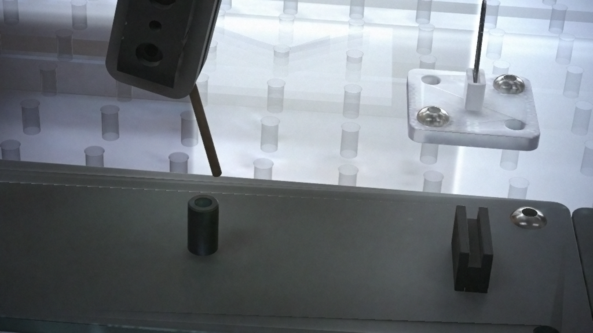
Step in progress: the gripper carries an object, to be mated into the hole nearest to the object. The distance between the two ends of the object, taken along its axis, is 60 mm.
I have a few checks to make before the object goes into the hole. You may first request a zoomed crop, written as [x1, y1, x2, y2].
[130, 70, 300, 240]
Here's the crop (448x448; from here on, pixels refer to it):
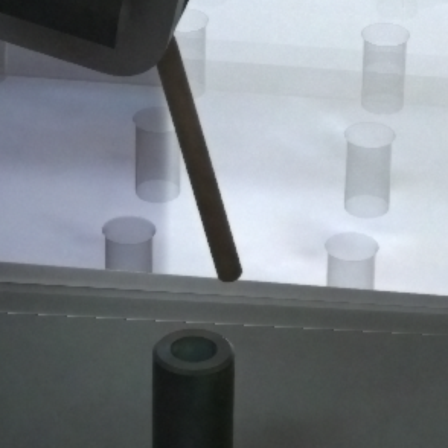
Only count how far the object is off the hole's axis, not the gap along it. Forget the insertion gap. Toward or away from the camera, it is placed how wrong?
Too far away from the camera
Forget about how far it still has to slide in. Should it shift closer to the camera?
Yes
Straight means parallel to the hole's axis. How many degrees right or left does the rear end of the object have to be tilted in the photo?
15° right.
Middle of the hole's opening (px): (193, 349)
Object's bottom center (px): (230, 276)
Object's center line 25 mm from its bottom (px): (167, 57)
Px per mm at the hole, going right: 10.4
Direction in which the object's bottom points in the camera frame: [0.21, 0.83, 0.53]
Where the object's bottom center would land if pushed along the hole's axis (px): (230, 312)
